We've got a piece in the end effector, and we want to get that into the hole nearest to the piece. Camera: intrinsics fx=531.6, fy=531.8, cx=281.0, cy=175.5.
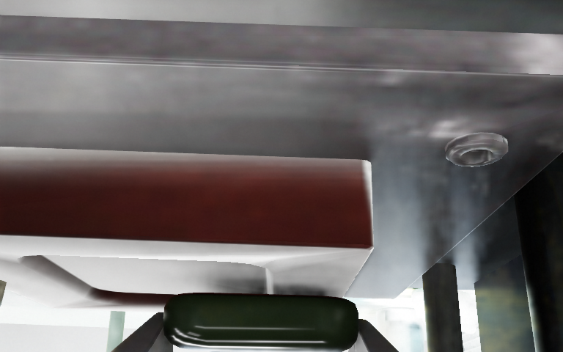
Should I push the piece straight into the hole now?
No. Tilt the piece's back end 4° closer to the camera, pivoting on its leading end. Shift the piece 2.22 cm left and 0.16 cm closer to the camera. Then guide it straight in.

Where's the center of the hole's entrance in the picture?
(164, 287)

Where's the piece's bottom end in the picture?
(263, 304)

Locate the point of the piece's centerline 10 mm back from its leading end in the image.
(262, 350)

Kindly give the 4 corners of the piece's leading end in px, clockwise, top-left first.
(158, 290), (363, 295), (338, 314), (193, 310)

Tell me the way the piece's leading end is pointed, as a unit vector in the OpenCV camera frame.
[0.03, -0.95, 0.32]

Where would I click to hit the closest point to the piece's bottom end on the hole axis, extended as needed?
(163, 297)

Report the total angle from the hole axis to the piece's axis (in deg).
4
